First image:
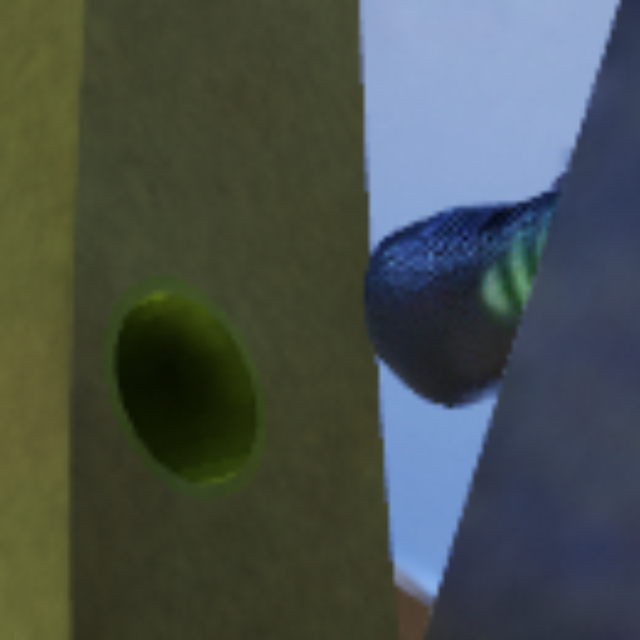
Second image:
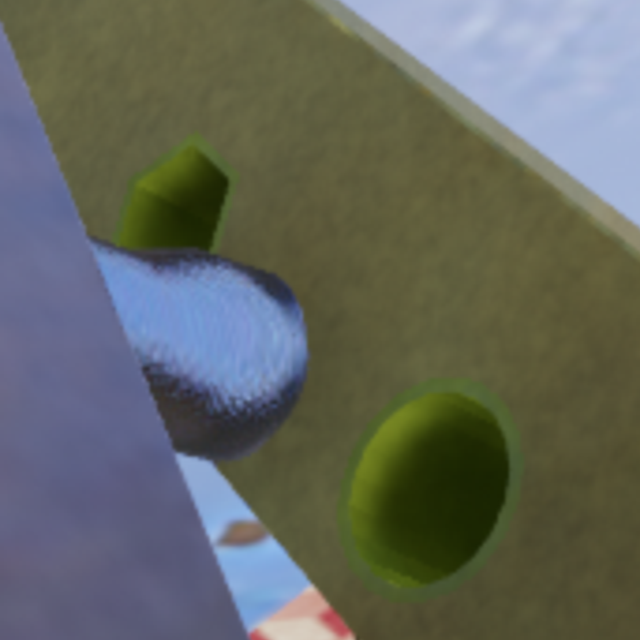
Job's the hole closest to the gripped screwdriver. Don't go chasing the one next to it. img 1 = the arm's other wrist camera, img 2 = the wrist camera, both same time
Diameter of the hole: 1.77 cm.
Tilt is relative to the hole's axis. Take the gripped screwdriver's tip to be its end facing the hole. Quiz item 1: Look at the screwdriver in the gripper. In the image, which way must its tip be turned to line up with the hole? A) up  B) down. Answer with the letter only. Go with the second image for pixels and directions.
B
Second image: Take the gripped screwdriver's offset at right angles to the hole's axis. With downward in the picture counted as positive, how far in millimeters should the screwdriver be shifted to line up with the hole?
+2.9 mm
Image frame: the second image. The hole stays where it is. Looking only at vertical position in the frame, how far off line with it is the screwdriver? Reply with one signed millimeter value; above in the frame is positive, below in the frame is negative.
+2.9 mm
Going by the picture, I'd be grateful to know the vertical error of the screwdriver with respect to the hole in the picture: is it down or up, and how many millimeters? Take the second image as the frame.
Up, 2.9 mm
